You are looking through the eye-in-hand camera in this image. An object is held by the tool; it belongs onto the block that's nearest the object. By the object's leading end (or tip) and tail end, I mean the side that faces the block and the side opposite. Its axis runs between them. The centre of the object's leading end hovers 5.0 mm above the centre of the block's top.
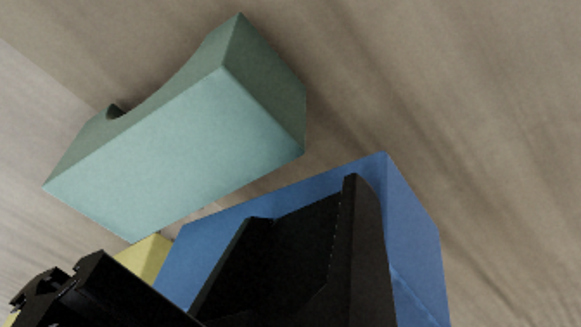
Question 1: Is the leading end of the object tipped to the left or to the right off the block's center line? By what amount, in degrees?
Right, 9 deg
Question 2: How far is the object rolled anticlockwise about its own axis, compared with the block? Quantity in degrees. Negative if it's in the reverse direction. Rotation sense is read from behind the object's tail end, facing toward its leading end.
-2
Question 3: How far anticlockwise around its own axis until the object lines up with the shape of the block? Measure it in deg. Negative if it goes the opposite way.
2
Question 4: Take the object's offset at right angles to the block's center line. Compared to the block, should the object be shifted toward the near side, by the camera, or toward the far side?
Toward the near side, 6.9 mm.
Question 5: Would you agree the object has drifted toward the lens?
No
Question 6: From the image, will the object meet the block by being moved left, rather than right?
Yes
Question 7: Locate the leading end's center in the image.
(302, 226)
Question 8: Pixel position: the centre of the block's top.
(168, 172)
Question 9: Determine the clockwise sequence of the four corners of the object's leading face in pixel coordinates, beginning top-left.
(180, 223), (384, 146), (439, 228), (244, 281)
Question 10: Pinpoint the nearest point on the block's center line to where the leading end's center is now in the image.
(162, 187)
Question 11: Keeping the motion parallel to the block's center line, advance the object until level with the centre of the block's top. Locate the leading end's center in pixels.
(302, 210)
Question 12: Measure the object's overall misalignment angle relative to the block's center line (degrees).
9 deg
